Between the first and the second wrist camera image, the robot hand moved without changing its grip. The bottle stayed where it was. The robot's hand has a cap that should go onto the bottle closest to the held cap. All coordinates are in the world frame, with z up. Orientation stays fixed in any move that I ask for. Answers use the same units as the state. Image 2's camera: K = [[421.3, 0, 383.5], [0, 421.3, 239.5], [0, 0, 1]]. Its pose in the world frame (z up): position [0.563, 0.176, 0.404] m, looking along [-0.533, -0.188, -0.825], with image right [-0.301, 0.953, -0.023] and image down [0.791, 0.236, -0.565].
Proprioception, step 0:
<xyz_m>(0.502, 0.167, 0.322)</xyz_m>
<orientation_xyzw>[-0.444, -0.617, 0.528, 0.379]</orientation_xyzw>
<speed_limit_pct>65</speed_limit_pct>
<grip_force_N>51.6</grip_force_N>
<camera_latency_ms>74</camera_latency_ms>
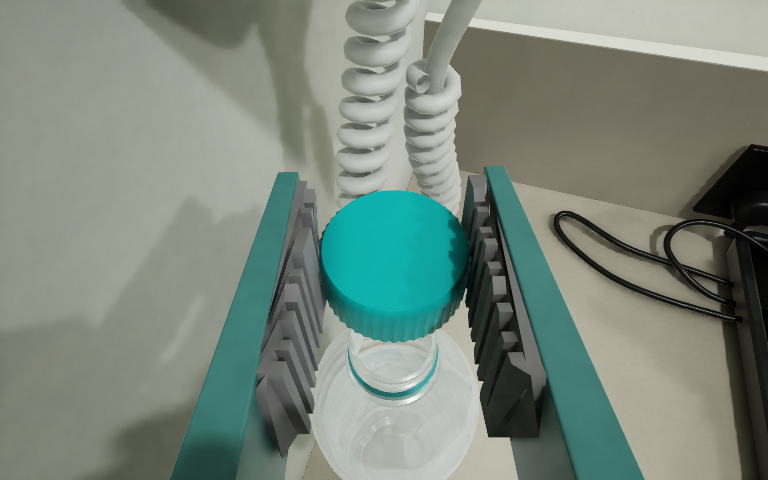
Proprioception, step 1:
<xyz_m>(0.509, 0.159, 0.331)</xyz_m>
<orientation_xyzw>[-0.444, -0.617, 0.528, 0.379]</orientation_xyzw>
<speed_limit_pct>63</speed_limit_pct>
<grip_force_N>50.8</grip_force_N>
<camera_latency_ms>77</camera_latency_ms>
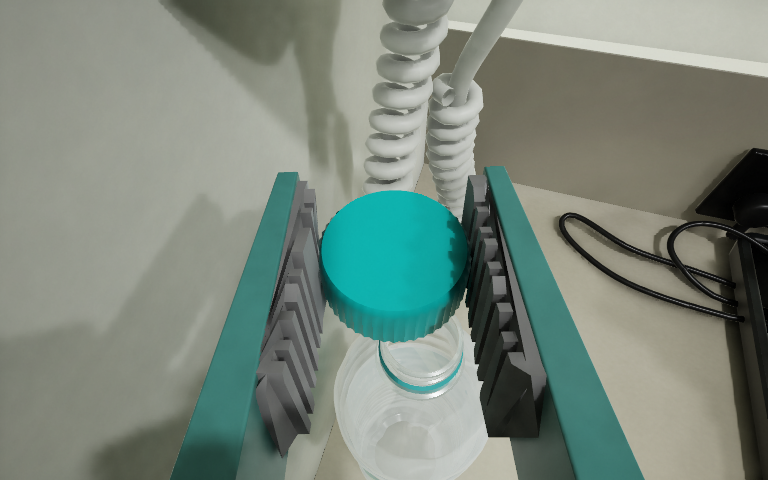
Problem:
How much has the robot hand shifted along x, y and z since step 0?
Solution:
(0.007, -0.008, 0.009)

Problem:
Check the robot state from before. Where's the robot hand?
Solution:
(0.509, 0.159, 0.331)

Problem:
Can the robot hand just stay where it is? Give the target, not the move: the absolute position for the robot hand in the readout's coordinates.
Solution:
(0.509, 0.159, 0.331)
